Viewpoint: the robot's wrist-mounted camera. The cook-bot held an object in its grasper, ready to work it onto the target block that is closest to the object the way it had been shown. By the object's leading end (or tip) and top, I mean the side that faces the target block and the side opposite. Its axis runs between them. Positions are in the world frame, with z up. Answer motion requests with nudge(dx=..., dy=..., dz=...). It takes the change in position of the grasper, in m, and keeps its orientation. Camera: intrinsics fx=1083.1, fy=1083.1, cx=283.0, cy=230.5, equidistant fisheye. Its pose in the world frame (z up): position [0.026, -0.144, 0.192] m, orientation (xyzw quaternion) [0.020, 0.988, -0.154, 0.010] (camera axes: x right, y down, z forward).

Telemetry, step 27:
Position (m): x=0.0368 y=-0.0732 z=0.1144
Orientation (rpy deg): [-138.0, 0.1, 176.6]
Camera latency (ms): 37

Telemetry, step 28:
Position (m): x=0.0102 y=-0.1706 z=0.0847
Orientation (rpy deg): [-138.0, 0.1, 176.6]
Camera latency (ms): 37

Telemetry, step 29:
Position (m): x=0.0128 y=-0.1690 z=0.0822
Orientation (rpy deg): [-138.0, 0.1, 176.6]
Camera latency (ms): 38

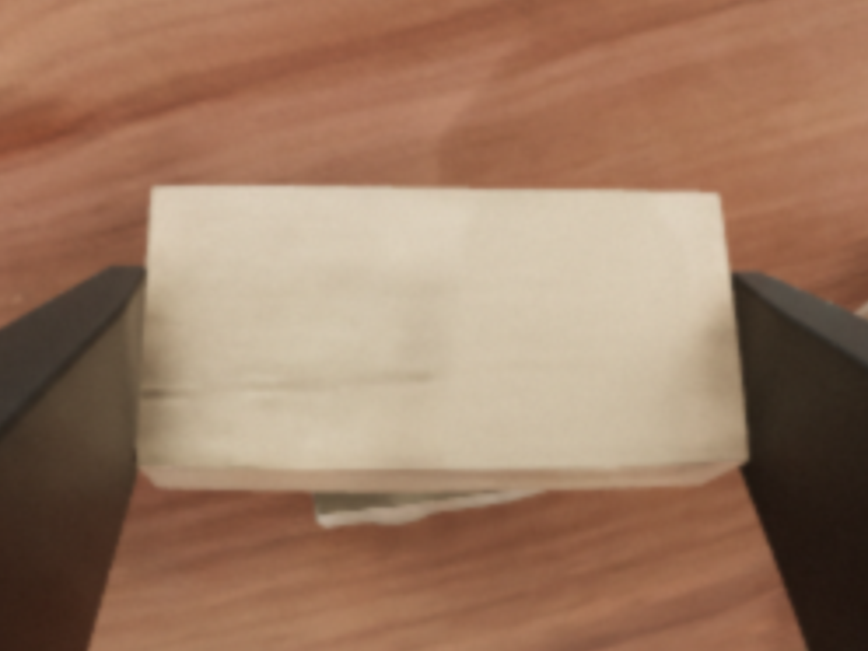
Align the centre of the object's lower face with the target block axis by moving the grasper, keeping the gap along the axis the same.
nudge(dx=0.0000, dy=0.0007, dz=0.0000)
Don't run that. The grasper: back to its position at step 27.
nudge(dx=0.0240, dy=0.0958, dz=0.0322)
